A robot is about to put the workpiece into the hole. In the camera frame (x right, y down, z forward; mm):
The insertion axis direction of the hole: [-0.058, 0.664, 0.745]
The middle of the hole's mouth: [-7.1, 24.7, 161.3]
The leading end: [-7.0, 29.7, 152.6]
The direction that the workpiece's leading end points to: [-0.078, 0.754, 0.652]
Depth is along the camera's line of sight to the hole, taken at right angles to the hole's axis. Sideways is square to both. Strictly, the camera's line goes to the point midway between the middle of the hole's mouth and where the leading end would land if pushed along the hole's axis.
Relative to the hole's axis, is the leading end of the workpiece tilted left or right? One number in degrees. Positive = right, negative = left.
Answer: -1
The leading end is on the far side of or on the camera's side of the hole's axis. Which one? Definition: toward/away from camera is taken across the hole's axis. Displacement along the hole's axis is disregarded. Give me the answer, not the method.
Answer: camera's side
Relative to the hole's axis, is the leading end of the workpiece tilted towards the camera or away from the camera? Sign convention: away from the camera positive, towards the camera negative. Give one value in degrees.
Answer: -7
